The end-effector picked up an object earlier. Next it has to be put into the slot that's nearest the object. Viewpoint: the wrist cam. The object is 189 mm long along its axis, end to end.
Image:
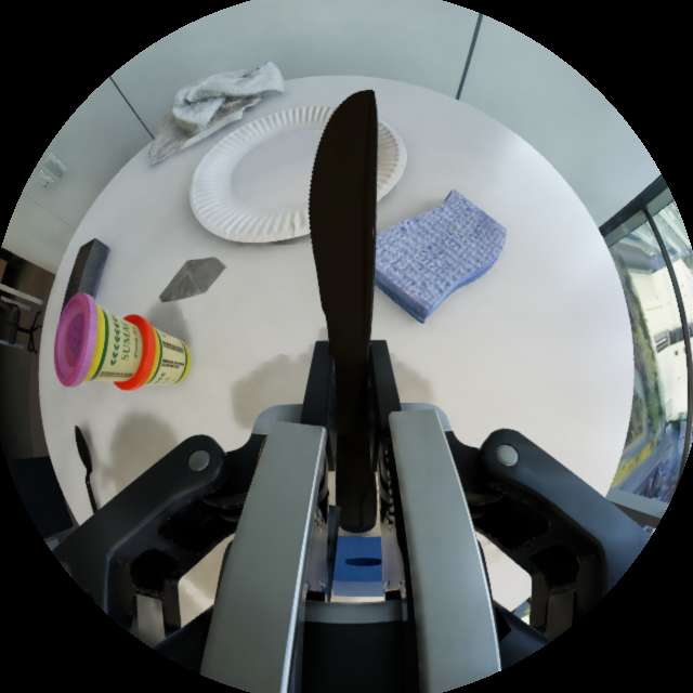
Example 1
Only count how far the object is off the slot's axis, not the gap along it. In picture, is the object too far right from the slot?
No
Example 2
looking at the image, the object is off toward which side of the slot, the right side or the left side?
the left side
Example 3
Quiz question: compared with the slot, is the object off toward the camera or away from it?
Away from it
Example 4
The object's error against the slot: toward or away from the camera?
Away
